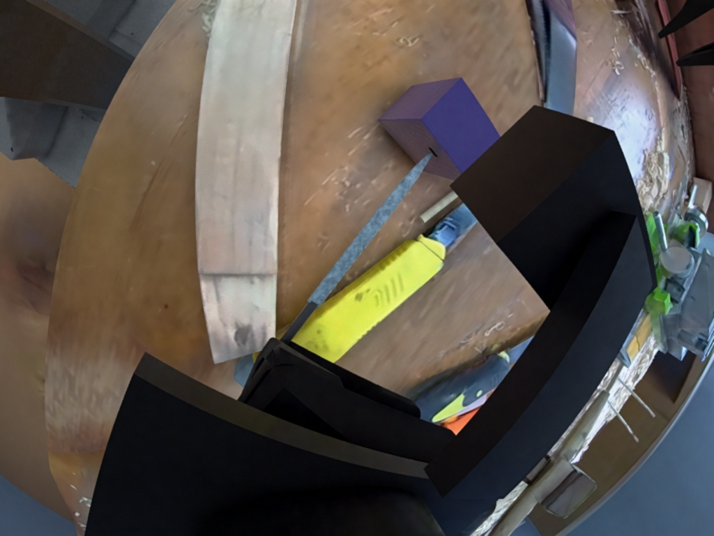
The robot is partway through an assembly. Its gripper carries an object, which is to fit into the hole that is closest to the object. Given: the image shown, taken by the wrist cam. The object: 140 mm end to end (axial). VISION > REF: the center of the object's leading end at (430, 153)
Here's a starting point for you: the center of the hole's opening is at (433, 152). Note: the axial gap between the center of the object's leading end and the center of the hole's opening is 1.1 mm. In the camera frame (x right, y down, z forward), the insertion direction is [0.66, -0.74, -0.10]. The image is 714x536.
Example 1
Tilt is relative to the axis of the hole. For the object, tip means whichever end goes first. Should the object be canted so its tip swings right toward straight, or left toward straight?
Right

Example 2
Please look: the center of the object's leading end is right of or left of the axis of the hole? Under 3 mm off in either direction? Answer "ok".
ok

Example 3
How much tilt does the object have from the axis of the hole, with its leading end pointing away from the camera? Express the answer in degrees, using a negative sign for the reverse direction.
-0.8
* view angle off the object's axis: 72.0°
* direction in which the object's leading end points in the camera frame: [0.61, -0.78, -0.12]
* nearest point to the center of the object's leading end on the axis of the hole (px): (431, 154)
